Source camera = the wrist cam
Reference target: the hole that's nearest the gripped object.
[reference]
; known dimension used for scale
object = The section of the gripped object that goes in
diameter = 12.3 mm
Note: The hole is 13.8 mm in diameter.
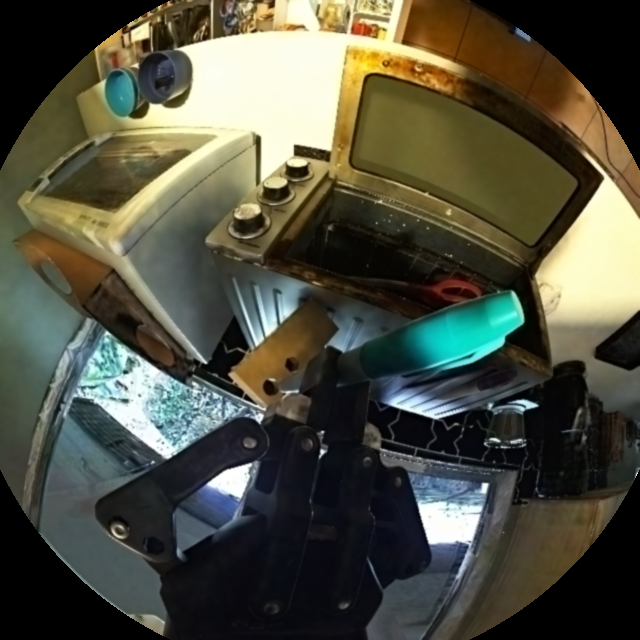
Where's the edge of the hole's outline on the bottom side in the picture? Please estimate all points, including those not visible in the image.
(272, 395)

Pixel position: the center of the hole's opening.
(271, 387)

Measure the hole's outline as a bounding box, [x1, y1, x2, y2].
[263, 378, 279, 395]

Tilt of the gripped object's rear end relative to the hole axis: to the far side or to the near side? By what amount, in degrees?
near side, 1.4°

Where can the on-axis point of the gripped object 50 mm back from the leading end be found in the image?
(315, 377)

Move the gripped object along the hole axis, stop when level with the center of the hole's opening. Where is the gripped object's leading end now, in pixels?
(273, 387)

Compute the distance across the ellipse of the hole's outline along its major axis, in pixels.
17 px

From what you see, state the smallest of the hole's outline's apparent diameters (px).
16 px

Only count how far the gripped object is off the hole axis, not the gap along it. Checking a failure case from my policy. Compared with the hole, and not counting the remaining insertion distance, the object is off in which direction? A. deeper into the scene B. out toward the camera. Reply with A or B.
A

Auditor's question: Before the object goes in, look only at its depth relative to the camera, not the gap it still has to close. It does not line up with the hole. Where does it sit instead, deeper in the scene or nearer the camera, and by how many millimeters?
Deeper in the scene, 2 mm

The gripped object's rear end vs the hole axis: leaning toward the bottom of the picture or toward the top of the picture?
up

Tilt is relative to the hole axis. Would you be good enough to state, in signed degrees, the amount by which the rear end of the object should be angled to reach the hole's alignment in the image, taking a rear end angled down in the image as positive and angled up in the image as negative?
+3.4°

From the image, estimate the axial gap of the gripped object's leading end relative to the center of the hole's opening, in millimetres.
22 mm

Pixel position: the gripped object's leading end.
(283, 386)

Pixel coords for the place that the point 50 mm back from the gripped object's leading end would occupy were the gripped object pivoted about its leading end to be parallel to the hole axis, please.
(318, 383)

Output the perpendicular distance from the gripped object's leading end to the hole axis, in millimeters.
2 mm
